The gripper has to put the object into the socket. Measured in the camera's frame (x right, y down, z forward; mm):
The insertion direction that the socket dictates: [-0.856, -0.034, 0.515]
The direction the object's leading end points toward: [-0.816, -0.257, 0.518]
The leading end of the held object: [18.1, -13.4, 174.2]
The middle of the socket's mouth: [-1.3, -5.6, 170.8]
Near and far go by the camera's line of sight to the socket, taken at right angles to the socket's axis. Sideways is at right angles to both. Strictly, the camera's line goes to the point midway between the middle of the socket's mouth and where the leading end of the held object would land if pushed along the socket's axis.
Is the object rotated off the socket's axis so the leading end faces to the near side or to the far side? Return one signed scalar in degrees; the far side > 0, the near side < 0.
2.0
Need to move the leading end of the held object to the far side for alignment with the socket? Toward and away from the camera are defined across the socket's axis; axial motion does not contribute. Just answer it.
no
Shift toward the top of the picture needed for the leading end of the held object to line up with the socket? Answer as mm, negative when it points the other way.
-7.7
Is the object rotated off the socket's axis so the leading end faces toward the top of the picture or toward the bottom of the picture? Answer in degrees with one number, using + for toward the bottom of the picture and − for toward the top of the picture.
-12.9
